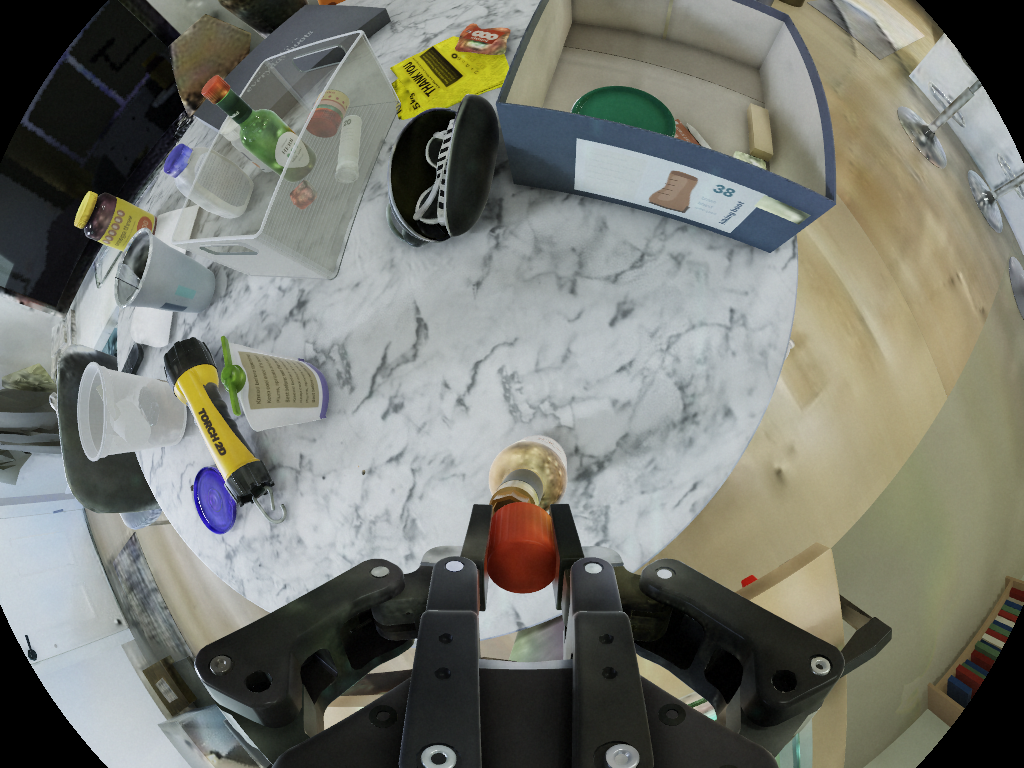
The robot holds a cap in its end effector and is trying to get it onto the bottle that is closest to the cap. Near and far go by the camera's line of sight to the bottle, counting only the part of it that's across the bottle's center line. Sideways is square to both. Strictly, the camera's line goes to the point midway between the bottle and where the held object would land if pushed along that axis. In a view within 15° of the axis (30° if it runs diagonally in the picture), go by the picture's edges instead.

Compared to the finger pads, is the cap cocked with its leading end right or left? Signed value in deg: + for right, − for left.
1

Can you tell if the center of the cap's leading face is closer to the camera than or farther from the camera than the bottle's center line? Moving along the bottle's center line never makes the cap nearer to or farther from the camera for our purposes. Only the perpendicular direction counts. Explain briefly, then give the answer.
Leading end at [522, 529], bottle at [508, 518]
Gap along the axis ≈ 16.2 mm
Pushed straight on, it lands at [526, 517]
Its miss has a component of 7.2 px closer to the camera
Scale that way ≈ 2.38 px/mm
Offset = 7.2 / 2.38 = 3.0 mm
Answer: Closer

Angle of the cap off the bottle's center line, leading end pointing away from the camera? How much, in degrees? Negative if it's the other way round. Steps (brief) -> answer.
Leading end at [522, 529]
20 mm back along its center line: [521, 562]
If it were straight, that would be at [515, 548]
The difference has a component of 11.4 px farther from the camera
At about 2.95 px/mm, that's 11.4 / 2.95 = 3.9 mm
Its tail end leans asin(3.9 / 20) = 11° that way, so its leading end points closer to the camera
Answer: -11

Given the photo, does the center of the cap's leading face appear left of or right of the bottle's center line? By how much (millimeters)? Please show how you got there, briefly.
Leading end at [522, 529], bottle at [508, 518]
Gap along the axis ≈ 16.2 mm
Pushed straight on, it lands at [526, 517]
Its miss has a component of 16.0 px right
Scale that way ≈ 2.52 px/mm
Offset = 16.0 / 2.52 = 6.3 mm
Answer: Right, 6.3 mm

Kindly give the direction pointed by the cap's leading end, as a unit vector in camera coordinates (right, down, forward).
[0.03, -0.17, 0.98]

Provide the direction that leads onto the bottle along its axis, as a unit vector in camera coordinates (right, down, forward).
[0.13, 0.07, 0.99]

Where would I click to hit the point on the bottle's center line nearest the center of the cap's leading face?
[502, 530]
